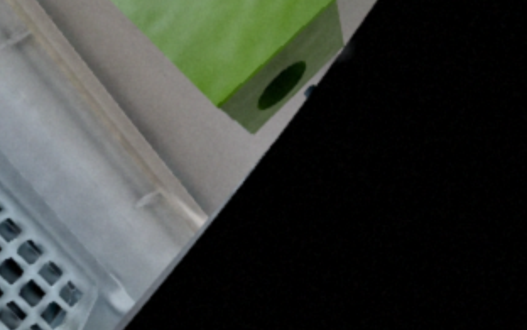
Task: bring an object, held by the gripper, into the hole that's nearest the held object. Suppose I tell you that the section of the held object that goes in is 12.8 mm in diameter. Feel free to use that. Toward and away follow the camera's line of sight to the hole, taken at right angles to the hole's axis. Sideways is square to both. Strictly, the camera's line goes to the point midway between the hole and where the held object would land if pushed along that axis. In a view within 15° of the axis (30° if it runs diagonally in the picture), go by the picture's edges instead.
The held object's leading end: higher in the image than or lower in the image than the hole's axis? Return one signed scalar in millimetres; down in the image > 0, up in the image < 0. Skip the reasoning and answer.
-3.5
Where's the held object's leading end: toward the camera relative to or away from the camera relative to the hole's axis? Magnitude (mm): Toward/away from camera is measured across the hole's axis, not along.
Away, 7.5 mm
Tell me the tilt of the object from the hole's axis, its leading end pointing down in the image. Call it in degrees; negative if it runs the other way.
1
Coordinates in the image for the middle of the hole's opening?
[282, 85]
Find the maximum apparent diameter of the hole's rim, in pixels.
66 px
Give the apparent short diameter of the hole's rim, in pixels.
21 px
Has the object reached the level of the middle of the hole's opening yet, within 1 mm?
No
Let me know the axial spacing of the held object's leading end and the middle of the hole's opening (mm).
3.0 mm
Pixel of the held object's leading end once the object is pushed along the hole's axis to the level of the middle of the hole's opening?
[300, 81]
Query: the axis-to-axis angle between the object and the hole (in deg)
1°
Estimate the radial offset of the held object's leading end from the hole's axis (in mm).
8.3 mm
